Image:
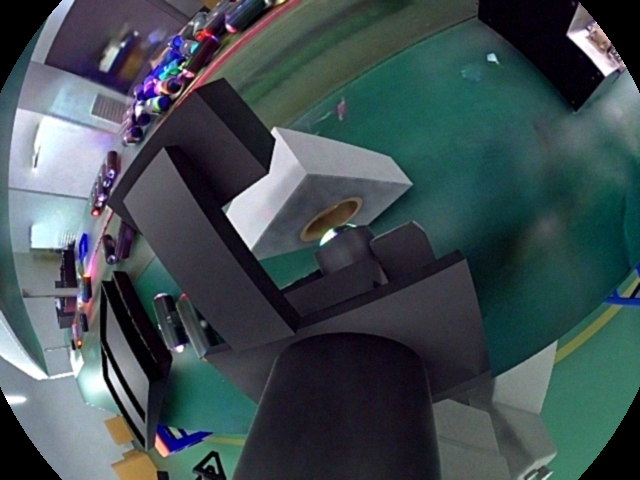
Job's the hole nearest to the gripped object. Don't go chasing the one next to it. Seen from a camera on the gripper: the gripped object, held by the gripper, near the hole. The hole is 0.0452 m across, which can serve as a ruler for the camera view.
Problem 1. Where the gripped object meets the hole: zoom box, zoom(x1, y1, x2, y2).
zoom(260, 170, 380, 290)
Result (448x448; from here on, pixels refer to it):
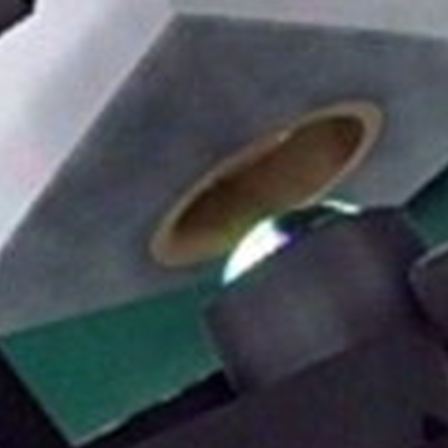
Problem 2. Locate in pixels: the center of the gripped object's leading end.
(277, 220)
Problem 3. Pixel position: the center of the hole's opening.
(269, 188)
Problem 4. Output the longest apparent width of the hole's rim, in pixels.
229 px
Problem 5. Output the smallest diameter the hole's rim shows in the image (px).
71 px
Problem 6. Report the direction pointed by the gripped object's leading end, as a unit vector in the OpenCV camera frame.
[-0.44, -0.85, 0.28]
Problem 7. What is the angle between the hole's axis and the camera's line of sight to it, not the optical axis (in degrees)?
72°
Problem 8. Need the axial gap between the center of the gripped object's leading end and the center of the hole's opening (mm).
7.2 mm
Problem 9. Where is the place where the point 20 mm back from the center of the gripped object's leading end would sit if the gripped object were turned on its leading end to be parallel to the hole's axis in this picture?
(333, 307)
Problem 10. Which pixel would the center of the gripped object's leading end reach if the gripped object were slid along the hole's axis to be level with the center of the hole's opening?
(258, 190)
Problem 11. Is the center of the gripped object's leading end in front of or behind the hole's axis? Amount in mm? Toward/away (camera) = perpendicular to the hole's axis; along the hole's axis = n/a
Unclear from this view: probably between 8.0 mm in front and 3.0 mm behind. A closer look or another angle would help.
